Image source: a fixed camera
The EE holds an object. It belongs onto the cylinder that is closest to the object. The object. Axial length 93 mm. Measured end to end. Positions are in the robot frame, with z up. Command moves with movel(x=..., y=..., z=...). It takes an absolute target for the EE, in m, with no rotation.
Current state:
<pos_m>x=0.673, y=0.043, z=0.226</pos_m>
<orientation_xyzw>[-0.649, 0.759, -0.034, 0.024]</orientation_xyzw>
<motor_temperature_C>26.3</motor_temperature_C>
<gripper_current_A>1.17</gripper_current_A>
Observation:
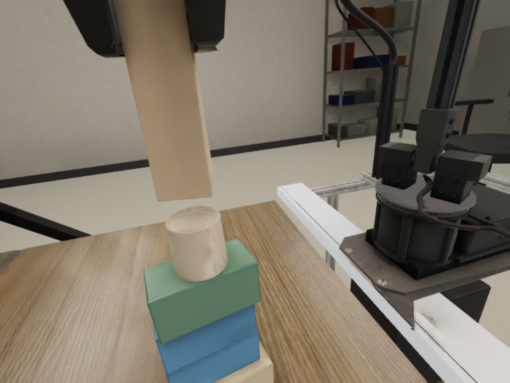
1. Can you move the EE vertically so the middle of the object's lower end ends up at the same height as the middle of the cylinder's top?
movel(x=0.673, y=0.043, z=0.213)

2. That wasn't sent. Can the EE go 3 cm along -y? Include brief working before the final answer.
Now at x=0.673, y=0.043, z=0.226
Move by x=0.000, y=-0.030, z=0.000
x: 0.673 + 0.000 = 0.673
y: 0.043 - 0.030 = 0.013
z: 0.226 + 0.000 = 0.226
Answer: movel(x=0.673, y=0.013, z=0.226)
